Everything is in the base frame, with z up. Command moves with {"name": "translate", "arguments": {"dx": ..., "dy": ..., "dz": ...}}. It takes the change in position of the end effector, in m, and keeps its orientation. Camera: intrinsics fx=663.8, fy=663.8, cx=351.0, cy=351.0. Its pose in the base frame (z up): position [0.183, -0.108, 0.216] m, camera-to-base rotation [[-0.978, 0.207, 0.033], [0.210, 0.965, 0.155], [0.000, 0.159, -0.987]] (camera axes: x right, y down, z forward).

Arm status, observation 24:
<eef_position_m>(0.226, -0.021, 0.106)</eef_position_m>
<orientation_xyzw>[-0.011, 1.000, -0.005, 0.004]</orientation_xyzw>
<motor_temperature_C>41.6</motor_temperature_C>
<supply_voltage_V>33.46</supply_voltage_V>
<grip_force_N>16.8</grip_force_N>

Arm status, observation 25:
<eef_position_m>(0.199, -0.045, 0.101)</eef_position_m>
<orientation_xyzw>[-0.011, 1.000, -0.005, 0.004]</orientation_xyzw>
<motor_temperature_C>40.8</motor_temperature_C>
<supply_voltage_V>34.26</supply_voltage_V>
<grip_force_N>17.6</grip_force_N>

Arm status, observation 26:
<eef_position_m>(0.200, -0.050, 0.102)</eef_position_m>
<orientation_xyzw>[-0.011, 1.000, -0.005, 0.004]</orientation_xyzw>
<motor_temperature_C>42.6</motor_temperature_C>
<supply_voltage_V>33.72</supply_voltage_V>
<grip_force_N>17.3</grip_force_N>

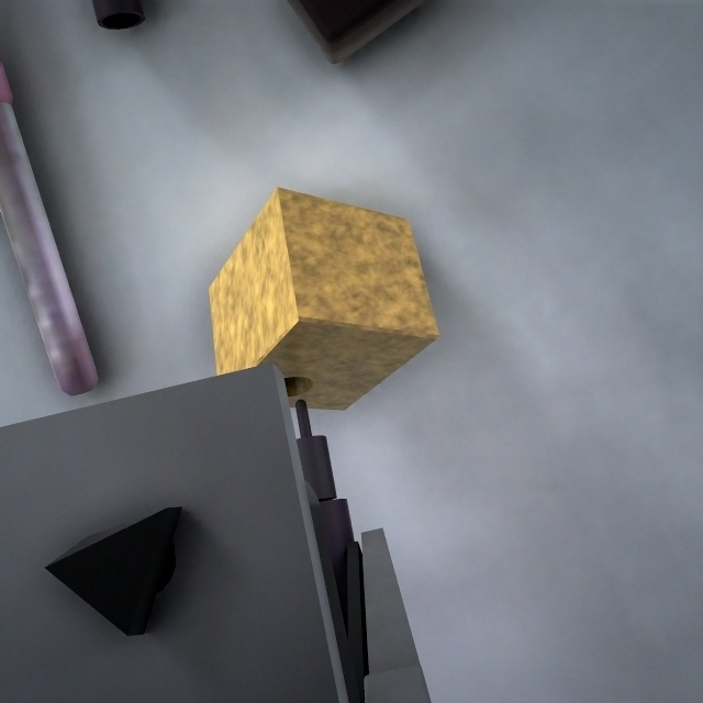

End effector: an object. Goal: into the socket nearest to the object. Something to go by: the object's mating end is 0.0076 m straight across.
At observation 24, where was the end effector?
(0.226, -0.021, 0.106)
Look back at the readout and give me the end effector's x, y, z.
(0.200, -0.050, 0.102)
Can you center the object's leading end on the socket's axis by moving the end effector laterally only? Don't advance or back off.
{"name": "translate", "arguments": {"dx": 0.002, "dy": 0.000, "dz": 0.000}}
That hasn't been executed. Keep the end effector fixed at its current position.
{"name": "translate", "arguments": {"dx": 0.000, "dy": 0.000, "dz": 0.000}}
